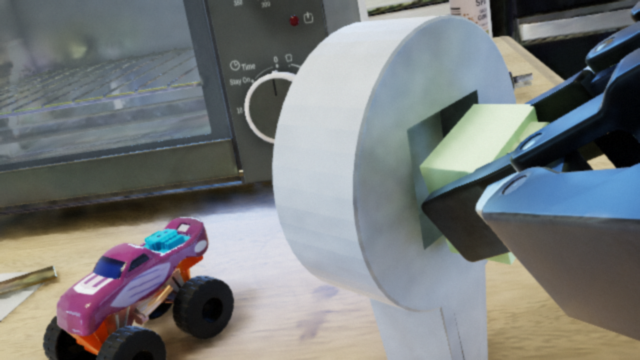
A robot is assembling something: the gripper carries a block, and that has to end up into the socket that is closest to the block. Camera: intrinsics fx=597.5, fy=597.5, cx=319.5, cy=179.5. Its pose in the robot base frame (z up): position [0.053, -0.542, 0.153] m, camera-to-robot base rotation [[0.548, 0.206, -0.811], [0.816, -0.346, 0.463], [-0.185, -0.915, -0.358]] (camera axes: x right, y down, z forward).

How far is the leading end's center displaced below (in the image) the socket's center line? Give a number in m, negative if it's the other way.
0.0026
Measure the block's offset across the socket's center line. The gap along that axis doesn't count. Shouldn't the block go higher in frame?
Yes
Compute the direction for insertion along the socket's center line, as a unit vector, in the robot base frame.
[-0.97, -0.22, 0.00]
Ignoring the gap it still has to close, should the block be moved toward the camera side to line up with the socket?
Yes
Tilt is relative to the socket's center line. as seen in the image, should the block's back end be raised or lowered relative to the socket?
it should be lowered.
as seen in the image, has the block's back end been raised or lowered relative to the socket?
it's been raised.
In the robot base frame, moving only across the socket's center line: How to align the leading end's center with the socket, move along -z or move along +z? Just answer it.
+z
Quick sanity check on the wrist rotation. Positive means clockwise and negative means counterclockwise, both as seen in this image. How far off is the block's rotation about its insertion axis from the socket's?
-14°
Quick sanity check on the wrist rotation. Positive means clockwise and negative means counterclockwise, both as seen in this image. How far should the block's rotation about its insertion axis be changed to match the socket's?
14°
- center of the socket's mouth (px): (451, 167)
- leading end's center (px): (462, 177)
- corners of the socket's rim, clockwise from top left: (406, 129), (477, 89), (487, 198), (423, 250)
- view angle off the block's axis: 59 deg
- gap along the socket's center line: 0.0030 m
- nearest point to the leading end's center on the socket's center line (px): (460, 168)
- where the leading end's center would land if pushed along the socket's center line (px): (453, 176)
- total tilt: 2 deg
